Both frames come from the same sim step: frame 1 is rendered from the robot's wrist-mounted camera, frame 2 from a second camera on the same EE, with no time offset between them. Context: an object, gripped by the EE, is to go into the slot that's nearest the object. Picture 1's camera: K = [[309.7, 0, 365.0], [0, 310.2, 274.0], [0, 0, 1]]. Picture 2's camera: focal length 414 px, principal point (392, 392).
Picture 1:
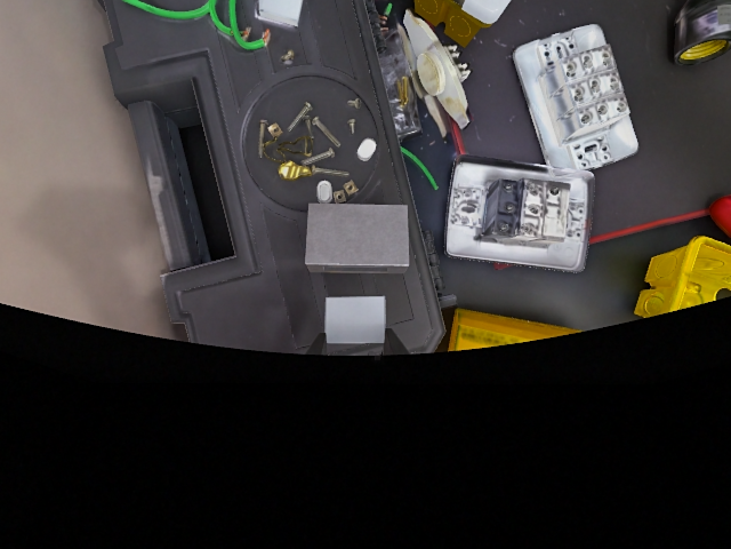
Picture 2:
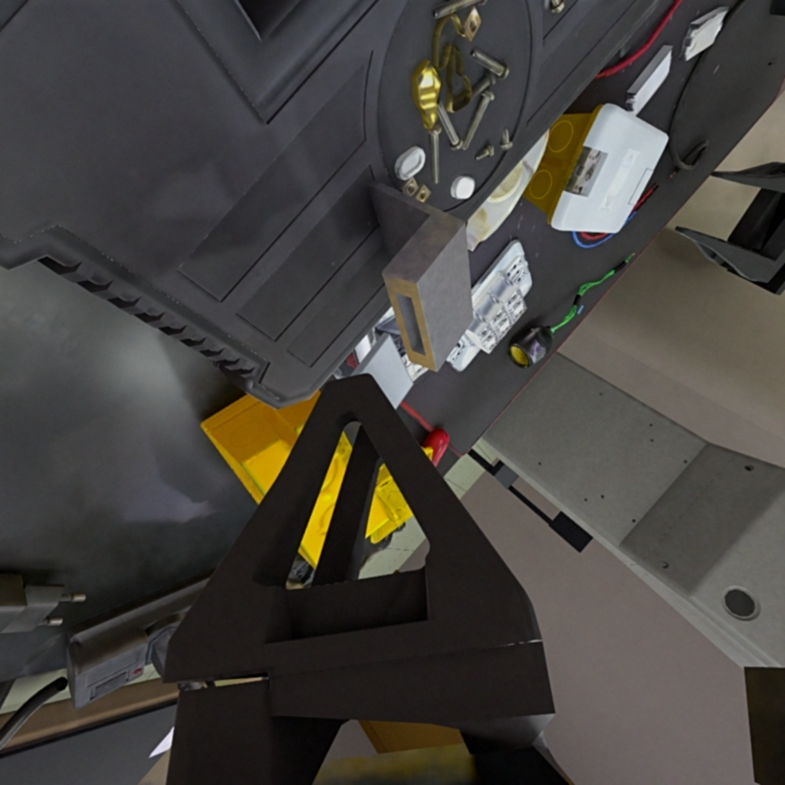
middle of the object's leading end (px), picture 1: (355, 297)
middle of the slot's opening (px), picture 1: (355, 269)
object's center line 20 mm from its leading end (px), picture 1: (355, 341)
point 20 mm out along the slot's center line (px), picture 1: (355, 310)
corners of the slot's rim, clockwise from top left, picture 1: (322, 266), (388, 267), (387, 271), (324, 270)
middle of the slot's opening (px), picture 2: (411, 326)
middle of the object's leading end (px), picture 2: (399, 359)
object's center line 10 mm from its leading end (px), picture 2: (384, 381)
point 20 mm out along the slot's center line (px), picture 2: (381, 366)
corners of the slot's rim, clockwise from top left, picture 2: (395, 292), (411, 297), (425, 356), (411, 350)
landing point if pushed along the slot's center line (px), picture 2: (421, 330)
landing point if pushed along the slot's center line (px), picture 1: (355, 266)

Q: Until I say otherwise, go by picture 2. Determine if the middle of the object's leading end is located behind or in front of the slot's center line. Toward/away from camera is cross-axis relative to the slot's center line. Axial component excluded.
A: in front

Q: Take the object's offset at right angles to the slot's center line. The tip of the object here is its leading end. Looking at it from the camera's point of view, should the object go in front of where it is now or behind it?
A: behind

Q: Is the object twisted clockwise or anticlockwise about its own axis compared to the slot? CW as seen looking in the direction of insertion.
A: anticlockwise

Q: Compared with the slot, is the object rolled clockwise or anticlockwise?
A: anticlockwise

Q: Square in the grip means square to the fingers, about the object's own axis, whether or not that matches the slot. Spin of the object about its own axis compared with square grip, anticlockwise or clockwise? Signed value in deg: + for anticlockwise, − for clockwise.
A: 8.0

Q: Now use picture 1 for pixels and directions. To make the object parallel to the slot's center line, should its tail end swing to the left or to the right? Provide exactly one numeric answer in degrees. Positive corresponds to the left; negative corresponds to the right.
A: 0.6
